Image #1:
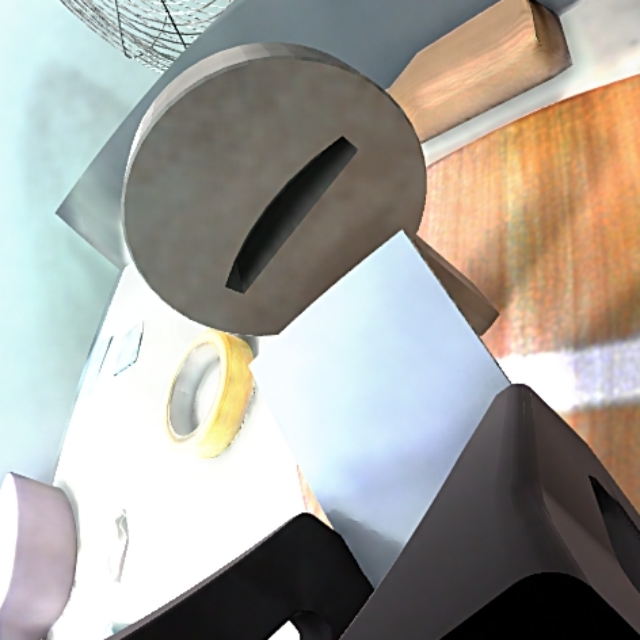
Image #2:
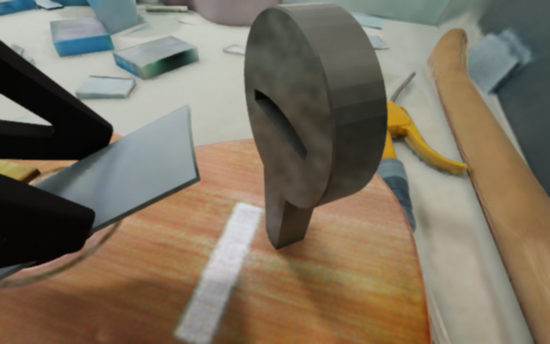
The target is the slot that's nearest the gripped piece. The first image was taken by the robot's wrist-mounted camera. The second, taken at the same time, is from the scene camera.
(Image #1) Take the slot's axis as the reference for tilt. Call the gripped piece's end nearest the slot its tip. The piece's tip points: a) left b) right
a
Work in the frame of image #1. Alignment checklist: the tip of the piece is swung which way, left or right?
left
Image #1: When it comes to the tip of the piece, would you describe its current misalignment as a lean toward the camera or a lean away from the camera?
Toward
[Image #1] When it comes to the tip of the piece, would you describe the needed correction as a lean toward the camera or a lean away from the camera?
Away
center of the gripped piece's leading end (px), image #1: (318, 305)
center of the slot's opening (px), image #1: (282, 216)
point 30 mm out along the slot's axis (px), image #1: (324, 314)
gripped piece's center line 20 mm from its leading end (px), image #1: (387, 421)
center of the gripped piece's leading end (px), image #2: (192, 135)
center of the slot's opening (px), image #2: (277, 117)
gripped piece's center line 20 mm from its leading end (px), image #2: (133, 166)
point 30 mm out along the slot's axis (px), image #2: (181, 137)
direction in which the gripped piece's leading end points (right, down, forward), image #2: [0.89, -0.44, -0.09]
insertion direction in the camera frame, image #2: [0.91, -0.26, 0.34]
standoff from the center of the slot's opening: 26.9 mm
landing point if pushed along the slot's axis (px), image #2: (276, 117)
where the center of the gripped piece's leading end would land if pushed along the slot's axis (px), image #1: (282, 219)
